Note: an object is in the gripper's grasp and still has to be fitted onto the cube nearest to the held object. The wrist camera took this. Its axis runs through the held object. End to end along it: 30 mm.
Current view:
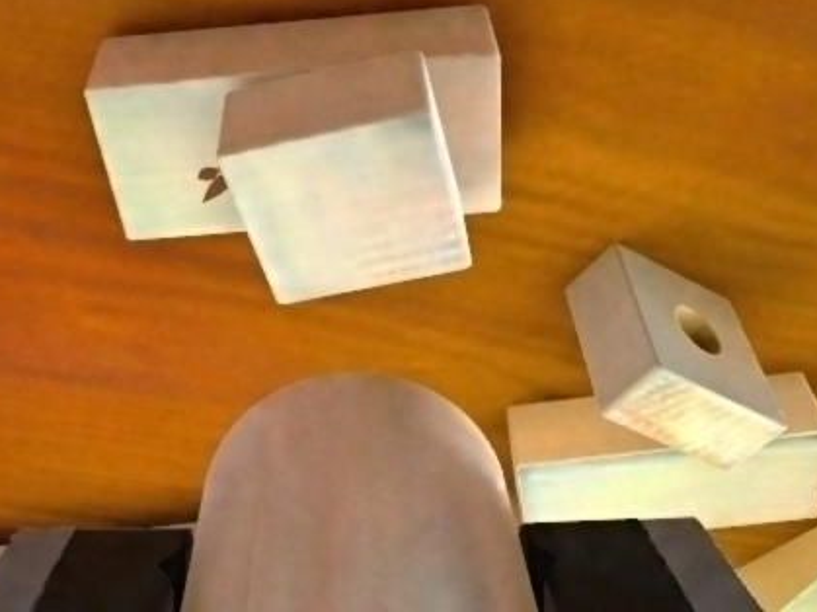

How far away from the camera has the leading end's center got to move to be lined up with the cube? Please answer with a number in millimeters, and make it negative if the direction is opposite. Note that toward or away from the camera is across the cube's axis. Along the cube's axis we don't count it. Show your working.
Leading end at (354, 505), cube at (348, 215)
Gap along the axis ≈ 45.9 mm
Pushed straight on, it lands at (344, 190)
Its miss has a component of 25.8 px towards the camera
Scale that way ≈ 5.51 px/mm
Offset = 25.8 / 5.51 = 4.7 mm
Answer: 4.7
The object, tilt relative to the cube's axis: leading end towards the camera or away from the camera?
Away
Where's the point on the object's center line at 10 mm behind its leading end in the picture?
(357, 585)
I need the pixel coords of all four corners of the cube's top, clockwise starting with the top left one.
(212, 156), (432, 108), (474, 270), (277, 308)
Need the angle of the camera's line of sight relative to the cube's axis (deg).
42°
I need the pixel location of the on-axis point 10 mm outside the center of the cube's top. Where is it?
(350, 268)
